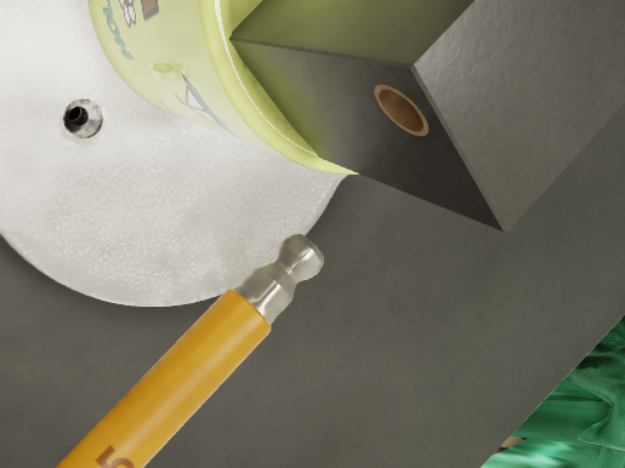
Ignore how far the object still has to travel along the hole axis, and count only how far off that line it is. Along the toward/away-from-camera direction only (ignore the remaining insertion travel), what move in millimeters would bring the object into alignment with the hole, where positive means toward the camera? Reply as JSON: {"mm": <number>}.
{"mm": -9.3}
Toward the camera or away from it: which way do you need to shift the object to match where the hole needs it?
Away
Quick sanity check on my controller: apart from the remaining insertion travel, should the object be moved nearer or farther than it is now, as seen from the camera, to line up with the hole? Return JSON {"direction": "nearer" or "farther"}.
{"direction": "farther"}
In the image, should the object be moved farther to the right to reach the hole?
No
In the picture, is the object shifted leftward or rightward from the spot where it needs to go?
It's shifted rightward.
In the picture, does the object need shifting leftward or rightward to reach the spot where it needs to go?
It needs shifting leftward.
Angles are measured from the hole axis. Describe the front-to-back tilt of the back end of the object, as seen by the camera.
Leaning toward the camera
